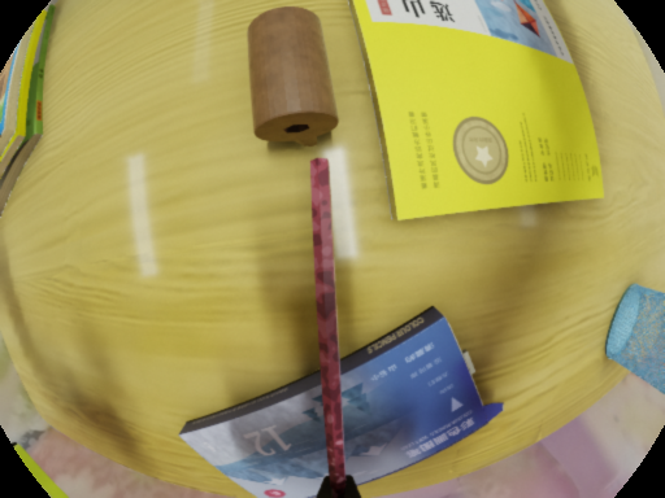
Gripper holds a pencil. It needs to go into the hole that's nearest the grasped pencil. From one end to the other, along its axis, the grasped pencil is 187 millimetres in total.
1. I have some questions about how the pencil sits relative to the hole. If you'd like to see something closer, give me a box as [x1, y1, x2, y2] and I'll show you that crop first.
[240, 100, 380, 240]
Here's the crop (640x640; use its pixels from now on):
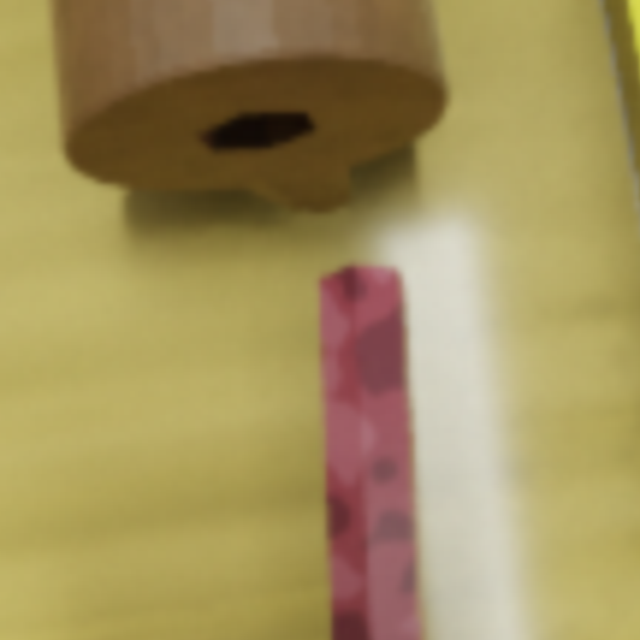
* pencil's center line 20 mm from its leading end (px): (374, 531)
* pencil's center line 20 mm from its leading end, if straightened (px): (400, 535)
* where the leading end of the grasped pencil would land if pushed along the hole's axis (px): (338, 119)
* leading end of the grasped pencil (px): (362, 283)
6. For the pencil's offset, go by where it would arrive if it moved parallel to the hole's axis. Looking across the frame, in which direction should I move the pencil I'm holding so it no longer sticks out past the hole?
To the left.
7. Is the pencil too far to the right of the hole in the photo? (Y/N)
Y
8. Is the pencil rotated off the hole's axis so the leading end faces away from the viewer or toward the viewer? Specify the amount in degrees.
away, 13 deg
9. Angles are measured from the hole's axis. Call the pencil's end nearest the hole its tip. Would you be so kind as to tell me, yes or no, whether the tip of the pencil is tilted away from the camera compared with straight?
Yes
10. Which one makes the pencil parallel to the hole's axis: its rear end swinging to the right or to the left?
right
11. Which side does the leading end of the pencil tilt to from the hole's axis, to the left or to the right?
right
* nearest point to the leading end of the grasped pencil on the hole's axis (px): (280, 295)
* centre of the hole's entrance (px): (257, 132)
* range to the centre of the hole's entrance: 9.7 cm
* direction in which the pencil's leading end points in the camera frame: [-0.05, -0.99, 0.09]
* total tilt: 15 deg
